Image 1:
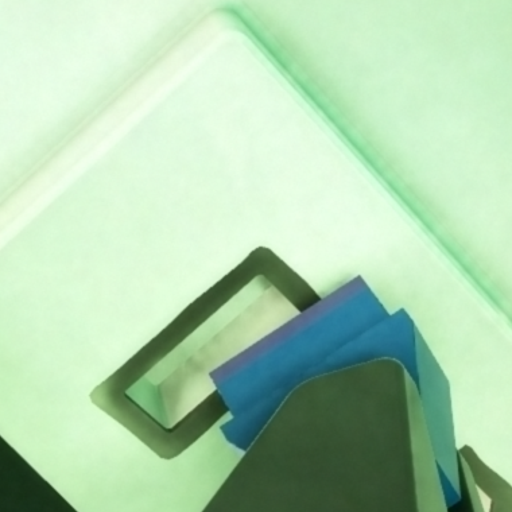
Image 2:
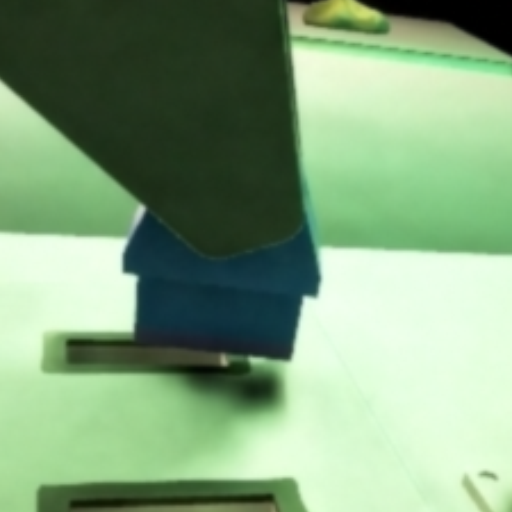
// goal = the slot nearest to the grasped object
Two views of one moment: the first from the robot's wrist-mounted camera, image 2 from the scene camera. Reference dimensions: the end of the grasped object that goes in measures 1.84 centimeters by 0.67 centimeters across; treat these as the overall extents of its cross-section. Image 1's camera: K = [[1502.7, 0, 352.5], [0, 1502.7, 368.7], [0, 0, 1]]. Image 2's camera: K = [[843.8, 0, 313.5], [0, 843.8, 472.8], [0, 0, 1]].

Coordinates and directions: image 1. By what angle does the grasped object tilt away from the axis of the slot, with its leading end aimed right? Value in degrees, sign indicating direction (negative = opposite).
-5

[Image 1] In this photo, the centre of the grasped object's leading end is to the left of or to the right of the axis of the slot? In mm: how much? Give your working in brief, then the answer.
Leading end at (297, 343), slot at (214, 355)
Gap along the axis ≈ 3.6 mm
Pushed straight in, it lands at (290, 328)
Its miss has a component of 81.0 px right
Scale that way ≈ 9.59 px/mm
Offset = 81.0 / 9.59 = 8.4 mm
=> 8.4 mm right

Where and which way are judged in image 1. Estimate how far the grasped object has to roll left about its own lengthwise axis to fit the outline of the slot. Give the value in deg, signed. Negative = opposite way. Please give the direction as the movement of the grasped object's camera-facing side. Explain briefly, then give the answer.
Across its leading end, its midline runs from (223, 393) to (372, 294)
Matched to the slot, that would run from (232, 401) to (364, 285)
So it's rolled about 10° right
=> 10

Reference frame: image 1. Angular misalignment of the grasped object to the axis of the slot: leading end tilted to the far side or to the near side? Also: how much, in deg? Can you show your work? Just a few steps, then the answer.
Leading end at (297, 343)
10 mm back along its center line: (332, 400)
If it were straight, that would be at (320, 390)
The difference has a component of 14.3 px to the far side
At about 8.67 px/mm, that's 14.3 / 8.67 = 1.6 mm
Its tail end leans asin(1.6 / 10) = 9° that way, so its leading end points to the near side
=> 9° to the near side
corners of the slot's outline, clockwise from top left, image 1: (121, 393), (260, 271), (306, 317), (169, 435)
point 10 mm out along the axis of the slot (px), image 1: (231, 402)
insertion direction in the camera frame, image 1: [-0.25, -0.47, 0.85]
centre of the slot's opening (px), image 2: (147, 352)
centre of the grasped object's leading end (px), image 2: (215, 337)
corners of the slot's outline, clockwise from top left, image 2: (65, 338), (222, 341), (230, 365), (64, 364)
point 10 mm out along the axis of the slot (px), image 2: (148, 272)
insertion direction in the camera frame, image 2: [-0.11, 0.85, 0.52]
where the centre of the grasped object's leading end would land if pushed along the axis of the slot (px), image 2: (213, 364)
